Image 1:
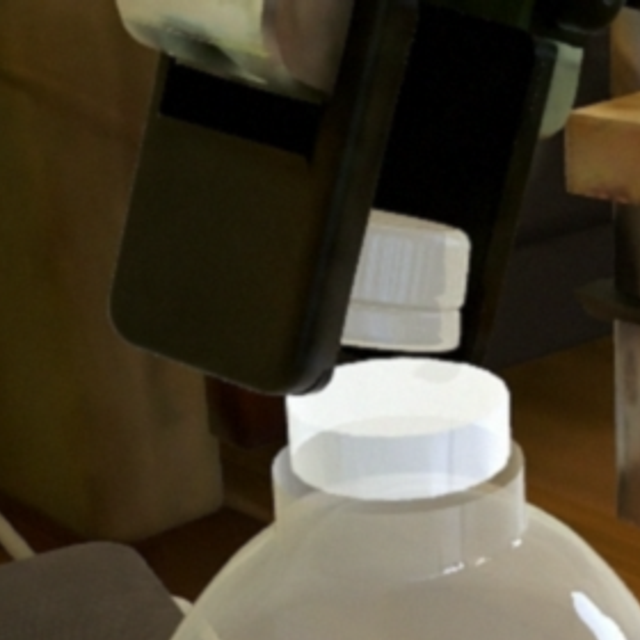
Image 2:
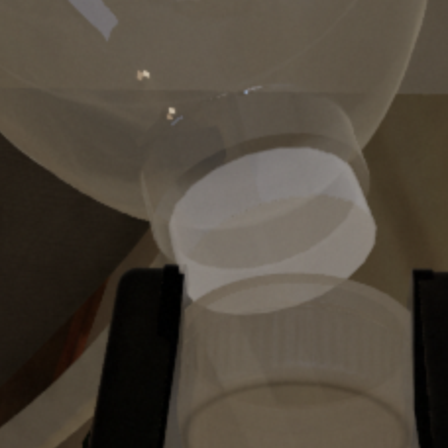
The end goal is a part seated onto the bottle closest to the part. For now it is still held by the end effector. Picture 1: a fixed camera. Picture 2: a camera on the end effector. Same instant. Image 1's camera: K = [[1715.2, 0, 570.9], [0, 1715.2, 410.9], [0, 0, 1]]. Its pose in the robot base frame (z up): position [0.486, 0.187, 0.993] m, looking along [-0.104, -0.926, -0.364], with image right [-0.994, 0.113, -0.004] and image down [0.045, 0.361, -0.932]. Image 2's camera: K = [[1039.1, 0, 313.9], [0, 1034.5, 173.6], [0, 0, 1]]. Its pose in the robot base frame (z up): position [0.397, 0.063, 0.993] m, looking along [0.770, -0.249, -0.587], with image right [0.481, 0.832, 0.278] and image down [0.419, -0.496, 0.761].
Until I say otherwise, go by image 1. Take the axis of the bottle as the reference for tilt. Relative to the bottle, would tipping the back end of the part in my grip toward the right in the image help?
No

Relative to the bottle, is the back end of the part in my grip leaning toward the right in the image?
Yes

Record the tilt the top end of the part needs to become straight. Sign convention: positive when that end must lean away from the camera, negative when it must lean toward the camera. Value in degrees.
-11.6°

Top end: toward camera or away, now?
away

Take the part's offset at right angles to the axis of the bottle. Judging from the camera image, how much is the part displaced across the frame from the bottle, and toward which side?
7.3 mm toward the left

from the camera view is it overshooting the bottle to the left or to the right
to the left

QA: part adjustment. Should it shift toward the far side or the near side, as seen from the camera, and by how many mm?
Near side, 4.5 mm

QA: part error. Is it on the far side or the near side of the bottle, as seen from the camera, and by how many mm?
Far side, 4.5 mm
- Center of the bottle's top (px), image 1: [397, 394]
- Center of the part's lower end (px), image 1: [319, 323]
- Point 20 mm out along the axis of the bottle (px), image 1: [388, 195]
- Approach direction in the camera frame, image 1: [0.00, 0.93, 0.36]
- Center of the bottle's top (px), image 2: [280, 259]
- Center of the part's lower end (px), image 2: [296, 346]
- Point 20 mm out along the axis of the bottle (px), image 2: [334, 426]
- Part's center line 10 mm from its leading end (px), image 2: [295, 428]
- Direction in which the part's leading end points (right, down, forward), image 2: [0.00, -0.74, 0.67]
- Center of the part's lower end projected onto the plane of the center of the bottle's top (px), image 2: [282, 300]
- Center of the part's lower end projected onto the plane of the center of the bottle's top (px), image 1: [322, 382]

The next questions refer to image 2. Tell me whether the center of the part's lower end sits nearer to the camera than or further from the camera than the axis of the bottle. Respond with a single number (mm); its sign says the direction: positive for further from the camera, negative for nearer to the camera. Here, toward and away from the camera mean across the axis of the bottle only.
8.5

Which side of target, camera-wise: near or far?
Far.
